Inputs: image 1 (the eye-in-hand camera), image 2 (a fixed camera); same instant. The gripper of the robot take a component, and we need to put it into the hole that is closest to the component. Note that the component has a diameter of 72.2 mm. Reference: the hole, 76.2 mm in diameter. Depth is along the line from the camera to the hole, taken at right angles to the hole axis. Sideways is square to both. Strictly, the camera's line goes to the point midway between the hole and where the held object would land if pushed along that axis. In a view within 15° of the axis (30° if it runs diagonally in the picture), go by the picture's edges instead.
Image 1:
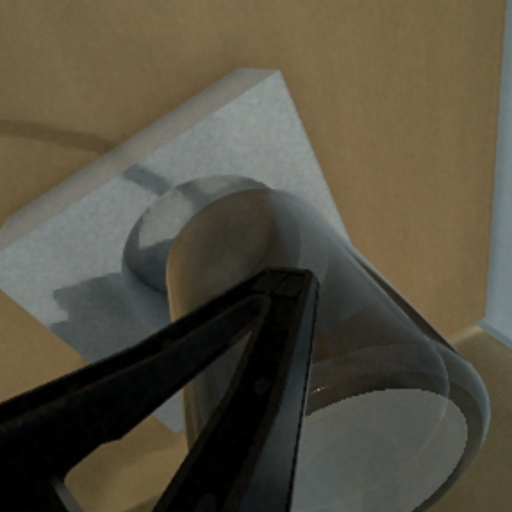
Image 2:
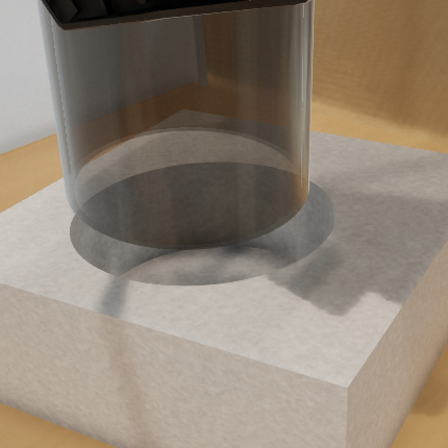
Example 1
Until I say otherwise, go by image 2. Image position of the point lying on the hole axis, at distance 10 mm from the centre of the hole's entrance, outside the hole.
(201, 183)
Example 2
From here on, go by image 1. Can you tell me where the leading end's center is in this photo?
(253, 270)
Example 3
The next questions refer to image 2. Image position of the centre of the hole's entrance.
(204, 215)
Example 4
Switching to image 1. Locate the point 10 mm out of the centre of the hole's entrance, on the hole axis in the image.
(223, 276)
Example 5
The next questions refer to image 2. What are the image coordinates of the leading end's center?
(189, 181)
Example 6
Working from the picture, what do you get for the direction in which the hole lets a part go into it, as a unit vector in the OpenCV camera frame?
[0.01, 0.81, 0.59]
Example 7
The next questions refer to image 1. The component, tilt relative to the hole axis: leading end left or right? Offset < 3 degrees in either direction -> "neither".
Right
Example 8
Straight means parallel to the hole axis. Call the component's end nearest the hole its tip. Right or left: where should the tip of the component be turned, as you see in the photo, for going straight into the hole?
left
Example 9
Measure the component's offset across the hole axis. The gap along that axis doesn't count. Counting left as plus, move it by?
11.3 mm
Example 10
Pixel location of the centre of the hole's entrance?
(217, 264)
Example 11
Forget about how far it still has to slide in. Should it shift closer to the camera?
Yes
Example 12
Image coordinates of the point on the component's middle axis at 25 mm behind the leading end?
(270, 306)
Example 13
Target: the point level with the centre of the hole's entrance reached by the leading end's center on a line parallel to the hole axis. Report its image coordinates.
(249, 265)
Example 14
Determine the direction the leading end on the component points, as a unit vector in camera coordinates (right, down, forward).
[-0.19, -0.43, 0.88]
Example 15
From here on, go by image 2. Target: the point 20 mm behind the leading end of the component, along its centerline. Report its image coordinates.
(186, 119)
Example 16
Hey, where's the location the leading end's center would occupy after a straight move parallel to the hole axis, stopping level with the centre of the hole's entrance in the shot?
(191, 194)
